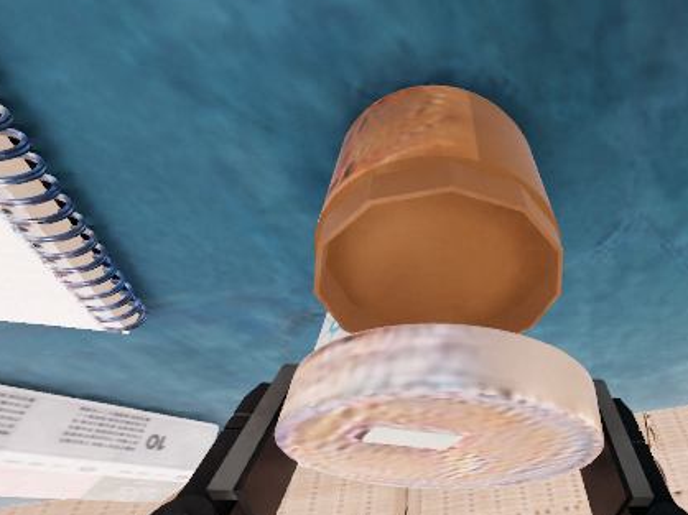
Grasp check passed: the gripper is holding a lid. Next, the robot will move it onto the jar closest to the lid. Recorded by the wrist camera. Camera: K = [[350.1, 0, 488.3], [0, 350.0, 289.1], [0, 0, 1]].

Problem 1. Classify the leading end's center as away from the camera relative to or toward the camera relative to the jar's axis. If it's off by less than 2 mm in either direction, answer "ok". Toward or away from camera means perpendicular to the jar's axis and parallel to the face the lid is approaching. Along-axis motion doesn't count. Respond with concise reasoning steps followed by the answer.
Leading end at (448, 403), jar at (444, 293)
Gap along the axis ≈ 28.8 mm
Pushed straight on, it lands at (445, 323)
Its miss has a component of 30.0 px away from the camera
Scale that way ≈ 1.86 px/mm
Offset = 30.0 / 1.86 = 16.1 mm
So: away
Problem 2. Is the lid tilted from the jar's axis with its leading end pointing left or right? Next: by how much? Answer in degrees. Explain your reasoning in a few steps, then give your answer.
Leading end at (448, 403)
10 mm back along its center line: (446, 438)
If it were straight, that would be at (450, 438)
The difference has a component of 3.7 px left
At about 3.65 px/mm, that's 3.7 / 3.65 = 1.0 mm
Its tail end leans asin(1.0 / 10) = 6° that way, so its leading end points right
So: right, 6°
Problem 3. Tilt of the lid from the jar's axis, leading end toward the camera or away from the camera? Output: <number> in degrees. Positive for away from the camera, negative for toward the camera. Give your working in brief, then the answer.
Leading end at (448, 403)
10 mm back along its center line: (446, 438)
If it were straight, that would be at (450, 438)
The difference has a component of 0.2 px away from the camera
At about 1.23 px/mm, that's 0.2 / 1.23 = 0.2 mm
Its tail end leans asin(0.2 / 10) = 1° that way, so its leading end points toward the camera
So: -1
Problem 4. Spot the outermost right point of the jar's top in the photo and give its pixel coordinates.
(563, 289)
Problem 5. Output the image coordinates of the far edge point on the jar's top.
(447, 356)
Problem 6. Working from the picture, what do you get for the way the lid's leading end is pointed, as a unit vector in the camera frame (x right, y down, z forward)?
[-0.01, -0.76, 0.65]
